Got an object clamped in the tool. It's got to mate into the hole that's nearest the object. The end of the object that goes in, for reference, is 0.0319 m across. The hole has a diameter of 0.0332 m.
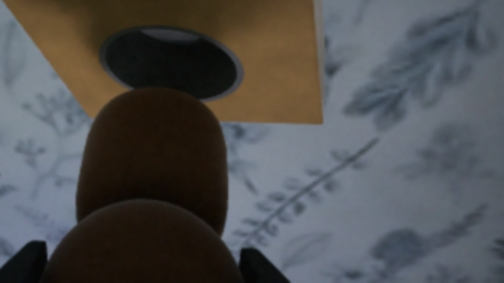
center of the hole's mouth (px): (170, 68)
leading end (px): (157, 137)
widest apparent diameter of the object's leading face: 129 px
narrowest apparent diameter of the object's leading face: 101 px
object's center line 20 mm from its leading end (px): (151, 197)
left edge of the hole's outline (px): (105, 56)
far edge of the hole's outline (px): (164, 98)
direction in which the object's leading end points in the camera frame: [0.08, -0.53, 0.85]
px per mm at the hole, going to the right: 4.0
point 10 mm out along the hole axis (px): (164, 102)
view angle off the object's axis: 38 degrees
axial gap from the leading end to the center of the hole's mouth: 19 mm
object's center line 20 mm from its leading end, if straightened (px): (142, 220)
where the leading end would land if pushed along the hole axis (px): (169, 67)

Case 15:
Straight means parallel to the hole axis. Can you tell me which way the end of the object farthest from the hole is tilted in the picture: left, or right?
Right

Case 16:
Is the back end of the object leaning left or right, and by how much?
Right, 3°

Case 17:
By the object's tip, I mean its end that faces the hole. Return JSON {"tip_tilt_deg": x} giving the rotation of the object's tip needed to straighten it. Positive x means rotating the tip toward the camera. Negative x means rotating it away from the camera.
{"tip_tilt_deg": 28}

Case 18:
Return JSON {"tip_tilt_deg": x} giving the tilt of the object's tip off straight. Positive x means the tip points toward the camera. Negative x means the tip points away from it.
{"tip_tilt_deg": -28}
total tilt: 28 degrees
